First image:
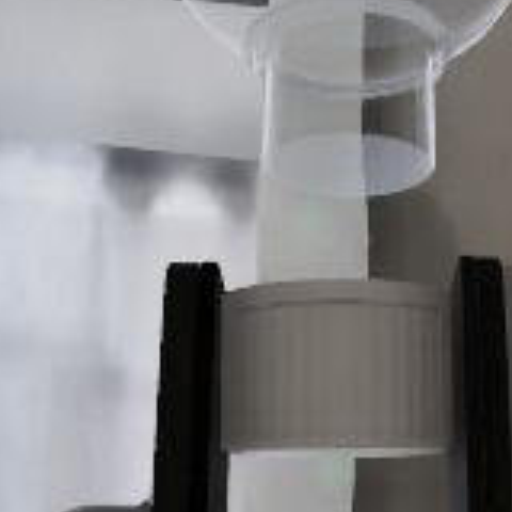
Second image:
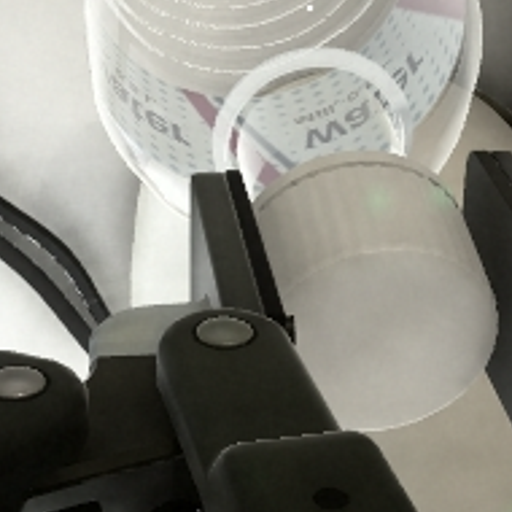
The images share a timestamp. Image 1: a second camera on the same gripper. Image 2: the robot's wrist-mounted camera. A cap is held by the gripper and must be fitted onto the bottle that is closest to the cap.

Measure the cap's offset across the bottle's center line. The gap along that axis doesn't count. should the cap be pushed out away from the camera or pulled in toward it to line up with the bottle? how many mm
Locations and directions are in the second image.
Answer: pushed out away from the camera, 5.5 mm

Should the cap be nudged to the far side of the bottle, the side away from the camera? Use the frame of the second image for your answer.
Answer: Yes

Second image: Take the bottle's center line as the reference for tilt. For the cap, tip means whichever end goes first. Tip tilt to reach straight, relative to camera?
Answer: 5.1° away from the camera.

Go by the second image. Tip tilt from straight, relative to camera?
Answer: 5.1° toward the camera.

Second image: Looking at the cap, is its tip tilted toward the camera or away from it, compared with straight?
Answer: toward
